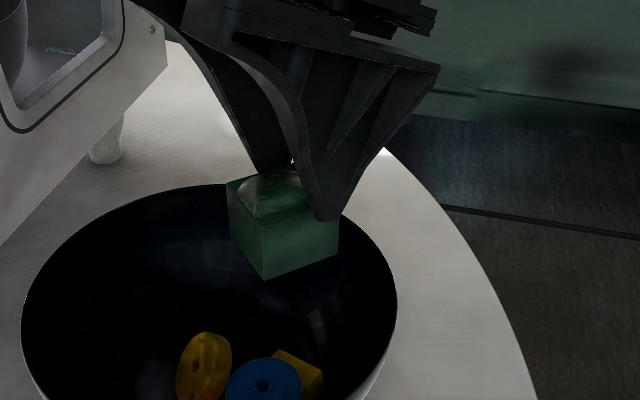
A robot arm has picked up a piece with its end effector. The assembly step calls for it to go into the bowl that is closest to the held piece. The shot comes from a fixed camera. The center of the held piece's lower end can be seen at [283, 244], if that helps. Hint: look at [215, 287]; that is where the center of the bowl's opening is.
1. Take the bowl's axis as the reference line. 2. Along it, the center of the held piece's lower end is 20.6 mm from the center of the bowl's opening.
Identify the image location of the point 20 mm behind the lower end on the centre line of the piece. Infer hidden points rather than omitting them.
[282, 210]
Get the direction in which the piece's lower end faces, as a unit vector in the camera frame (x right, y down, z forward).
[-0.02, 0.81, 0.59]
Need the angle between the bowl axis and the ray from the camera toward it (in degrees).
47
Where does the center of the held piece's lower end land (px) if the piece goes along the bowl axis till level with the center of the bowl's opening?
[283, 277]
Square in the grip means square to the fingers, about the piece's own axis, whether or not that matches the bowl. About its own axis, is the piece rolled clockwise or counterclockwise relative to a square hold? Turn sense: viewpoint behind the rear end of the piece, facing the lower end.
Clockwise
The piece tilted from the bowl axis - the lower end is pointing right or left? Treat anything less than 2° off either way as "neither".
neither
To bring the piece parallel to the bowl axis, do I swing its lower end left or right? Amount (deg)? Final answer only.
1° left
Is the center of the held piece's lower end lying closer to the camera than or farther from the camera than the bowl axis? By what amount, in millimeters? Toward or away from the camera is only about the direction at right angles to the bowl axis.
4.2 mm farther
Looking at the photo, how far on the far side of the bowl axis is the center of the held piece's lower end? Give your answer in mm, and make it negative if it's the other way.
4.2
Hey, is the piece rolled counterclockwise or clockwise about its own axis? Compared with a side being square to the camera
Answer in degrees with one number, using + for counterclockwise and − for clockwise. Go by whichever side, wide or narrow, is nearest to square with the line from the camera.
26
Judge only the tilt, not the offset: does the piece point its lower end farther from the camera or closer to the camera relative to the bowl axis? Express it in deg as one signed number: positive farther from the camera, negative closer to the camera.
0
